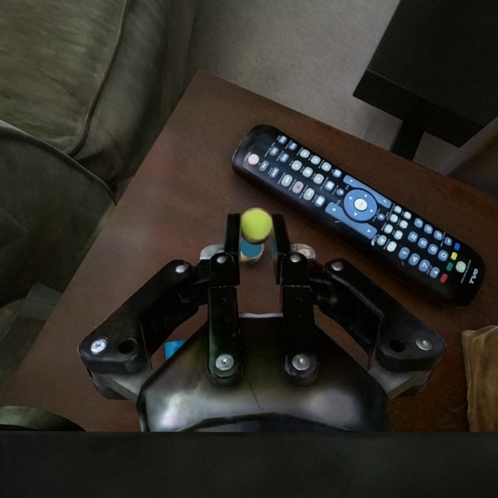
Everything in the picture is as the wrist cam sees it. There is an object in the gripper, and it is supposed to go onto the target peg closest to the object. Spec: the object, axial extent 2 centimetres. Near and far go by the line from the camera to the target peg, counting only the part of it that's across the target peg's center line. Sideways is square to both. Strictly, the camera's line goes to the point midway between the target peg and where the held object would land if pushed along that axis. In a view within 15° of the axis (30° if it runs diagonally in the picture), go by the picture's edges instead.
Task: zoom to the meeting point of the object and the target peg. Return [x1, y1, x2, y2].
[200, 180, 300, 280]
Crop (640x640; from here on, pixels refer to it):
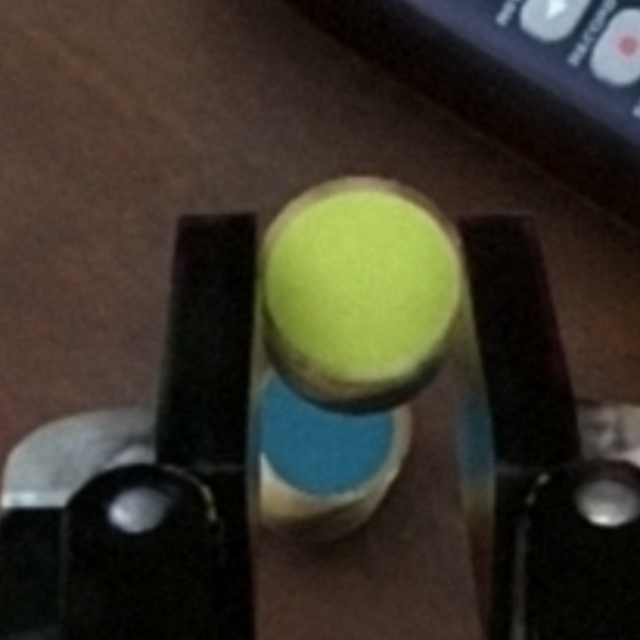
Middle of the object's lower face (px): (357, 321)
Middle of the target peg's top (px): (331, 417)
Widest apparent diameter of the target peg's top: 165 px
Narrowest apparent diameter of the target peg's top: 153 px
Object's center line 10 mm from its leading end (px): (359, 299)
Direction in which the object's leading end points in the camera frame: [0.00, 0.15, 0.99]
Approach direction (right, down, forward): [-0.13, 0.31, 0.94]
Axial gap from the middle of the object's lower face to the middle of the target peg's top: 35 mm
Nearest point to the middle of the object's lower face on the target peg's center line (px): (383, 301)
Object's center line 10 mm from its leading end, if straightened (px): (374, 282)
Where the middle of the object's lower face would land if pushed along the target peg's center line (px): (308, 435)

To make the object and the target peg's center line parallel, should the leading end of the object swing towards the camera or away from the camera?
Towards

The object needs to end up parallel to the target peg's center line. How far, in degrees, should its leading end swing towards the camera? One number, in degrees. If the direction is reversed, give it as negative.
12

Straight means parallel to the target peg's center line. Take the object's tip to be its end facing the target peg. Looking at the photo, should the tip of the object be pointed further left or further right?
It should be pointed further left.

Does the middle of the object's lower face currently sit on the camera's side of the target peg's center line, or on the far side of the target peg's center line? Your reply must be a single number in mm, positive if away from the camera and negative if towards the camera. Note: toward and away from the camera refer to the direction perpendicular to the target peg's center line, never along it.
-3

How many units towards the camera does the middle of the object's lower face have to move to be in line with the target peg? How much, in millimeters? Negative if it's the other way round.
-3
